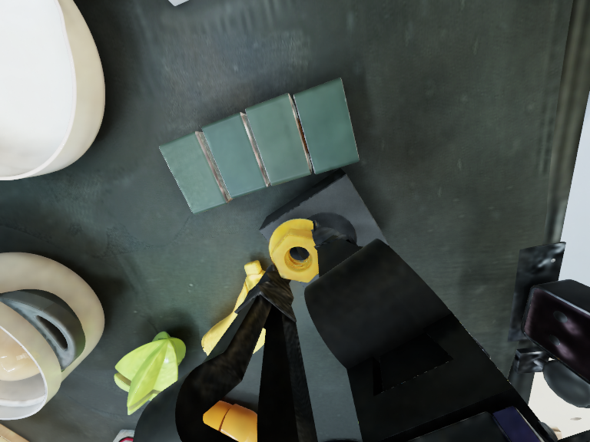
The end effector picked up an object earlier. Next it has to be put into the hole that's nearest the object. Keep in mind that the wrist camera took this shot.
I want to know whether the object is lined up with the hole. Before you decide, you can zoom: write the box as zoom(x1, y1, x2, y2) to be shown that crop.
zoom(250, 170, 430, 350)
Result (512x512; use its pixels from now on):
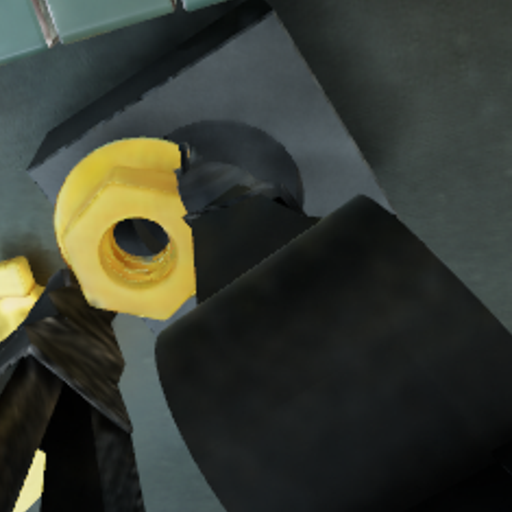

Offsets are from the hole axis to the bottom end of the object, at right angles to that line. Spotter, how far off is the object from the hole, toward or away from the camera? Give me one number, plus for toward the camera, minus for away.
+1.7 mm

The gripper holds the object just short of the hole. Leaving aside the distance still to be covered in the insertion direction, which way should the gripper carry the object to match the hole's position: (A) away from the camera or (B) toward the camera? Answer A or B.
A
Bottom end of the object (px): (143, 224)
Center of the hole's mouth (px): (216, 202)
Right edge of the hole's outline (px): (304, 200)
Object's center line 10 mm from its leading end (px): (139, 247)
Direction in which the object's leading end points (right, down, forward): [0.10, -0.28, 0.95]
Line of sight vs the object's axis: 24°
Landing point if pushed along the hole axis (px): (146, 196)
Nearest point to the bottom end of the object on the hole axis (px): (220, 231)
